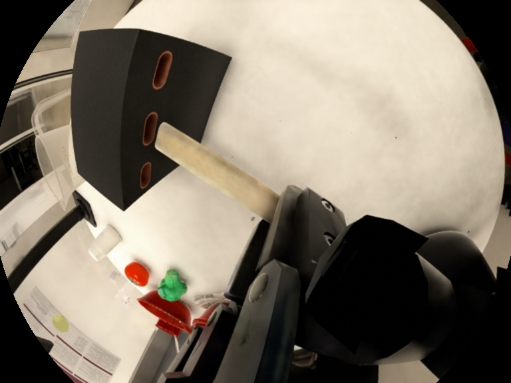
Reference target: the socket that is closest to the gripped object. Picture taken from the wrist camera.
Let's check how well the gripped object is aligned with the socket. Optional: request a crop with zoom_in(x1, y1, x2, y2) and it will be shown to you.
zoom_in(110, 50, 270, 210)
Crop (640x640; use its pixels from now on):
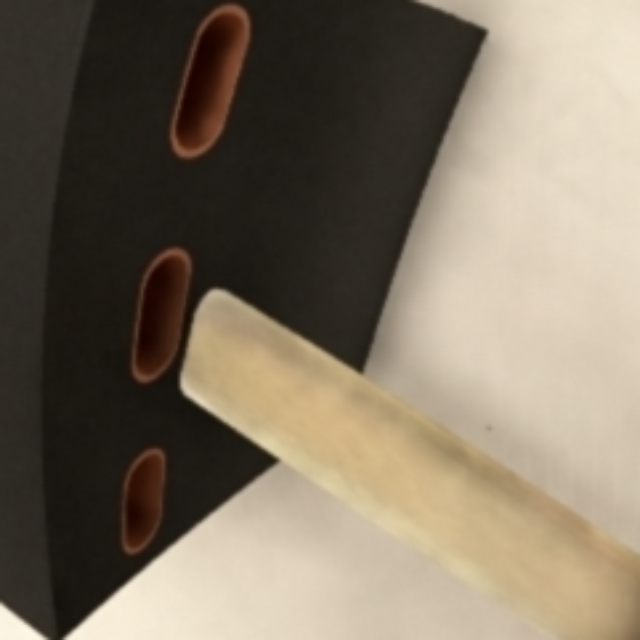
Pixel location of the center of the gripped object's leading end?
(197, 339)
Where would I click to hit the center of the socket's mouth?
(161, 316)
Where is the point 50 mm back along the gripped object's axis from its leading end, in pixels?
(593, 598)
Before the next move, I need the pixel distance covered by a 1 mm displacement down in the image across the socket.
8.7
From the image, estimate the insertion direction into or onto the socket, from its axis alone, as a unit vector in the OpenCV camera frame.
[-0.89, -0.45, -0.04]
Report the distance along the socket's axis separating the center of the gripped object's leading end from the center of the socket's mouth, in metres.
0.0087 m
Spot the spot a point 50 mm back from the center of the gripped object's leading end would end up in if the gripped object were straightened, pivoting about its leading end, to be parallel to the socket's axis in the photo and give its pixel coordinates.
(620, 551)
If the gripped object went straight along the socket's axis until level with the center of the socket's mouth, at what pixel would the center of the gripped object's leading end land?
(142, 312)
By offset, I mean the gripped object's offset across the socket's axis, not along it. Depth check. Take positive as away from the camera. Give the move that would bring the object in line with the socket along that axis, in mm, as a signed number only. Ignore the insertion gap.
+3.7
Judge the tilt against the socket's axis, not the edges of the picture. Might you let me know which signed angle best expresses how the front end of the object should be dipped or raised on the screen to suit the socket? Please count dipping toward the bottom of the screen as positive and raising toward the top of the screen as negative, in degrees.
+6°
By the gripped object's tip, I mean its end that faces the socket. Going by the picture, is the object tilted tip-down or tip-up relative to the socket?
tip-up
